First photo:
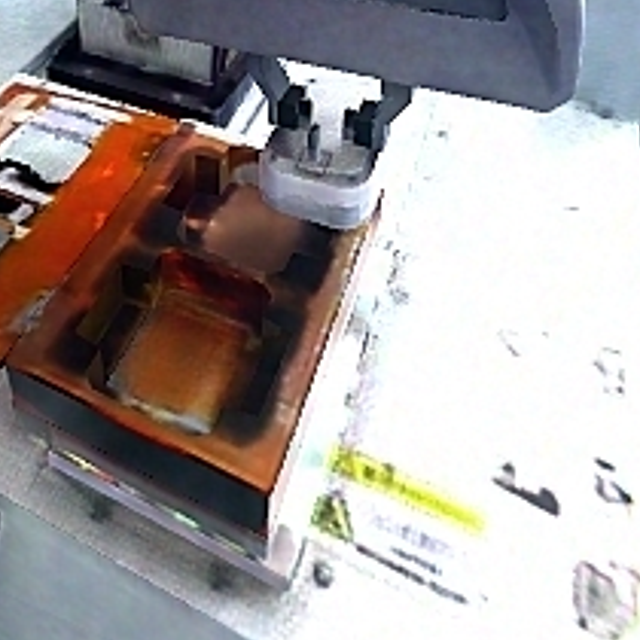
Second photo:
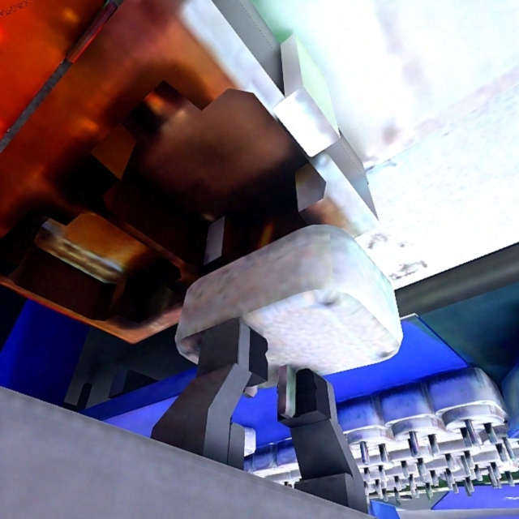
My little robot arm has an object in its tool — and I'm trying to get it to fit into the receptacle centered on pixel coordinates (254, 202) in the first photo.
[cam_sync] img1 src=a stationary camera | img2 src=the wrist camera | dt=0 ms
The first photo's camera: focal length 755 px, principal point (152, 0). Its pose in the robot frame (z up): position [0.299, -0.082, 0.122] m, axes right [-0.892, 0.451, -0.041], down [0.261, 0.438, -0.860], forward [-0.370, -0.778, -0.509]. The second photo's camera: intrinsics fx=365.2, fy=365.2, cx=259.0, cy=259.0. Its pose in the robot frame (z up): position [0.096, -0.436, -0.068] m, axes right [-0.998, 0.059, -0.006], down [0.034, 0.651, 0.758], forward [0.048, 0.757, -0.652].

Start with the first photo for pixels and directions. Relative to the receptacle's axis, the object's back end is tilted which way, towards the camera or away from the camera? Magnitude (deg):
towards, 2°
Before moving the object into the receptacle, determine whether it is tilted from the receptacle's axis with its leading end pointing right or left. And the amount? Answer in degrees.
right, 4°
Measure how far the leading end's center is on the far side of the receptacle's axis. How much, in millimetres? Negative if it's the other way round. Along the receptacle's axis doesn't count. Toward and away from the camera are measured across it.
-0.9
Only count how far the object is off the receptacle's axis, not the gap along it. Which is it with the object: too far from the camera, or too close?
Too close to the camera, 0.9 mm.
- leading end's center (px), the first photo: (329, 169)
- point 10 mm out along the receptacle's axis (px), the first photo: (254, 189)
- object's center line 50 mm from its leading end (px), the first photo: (331, 95)
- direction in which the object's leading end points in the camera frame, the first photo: [0.11, 0.84, 0.53]
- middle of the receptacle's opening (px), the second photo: (213, 197)
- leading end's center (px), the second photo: (285, 287)
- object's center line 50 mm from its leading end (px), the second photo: (280, 406)
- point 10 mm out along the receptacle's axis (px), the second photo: (211, 212)
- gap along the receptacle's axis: 31.4 mm
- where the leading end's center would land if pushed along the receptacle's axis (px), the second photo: (282, 234)
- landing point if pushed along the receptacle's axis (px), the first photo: (325, 212)
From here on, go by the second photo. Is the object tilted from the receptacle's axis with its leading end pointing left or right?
right
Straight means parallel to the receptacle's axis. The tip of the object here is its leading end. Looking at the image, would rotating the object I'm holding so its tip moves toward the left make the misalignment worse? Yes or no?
No
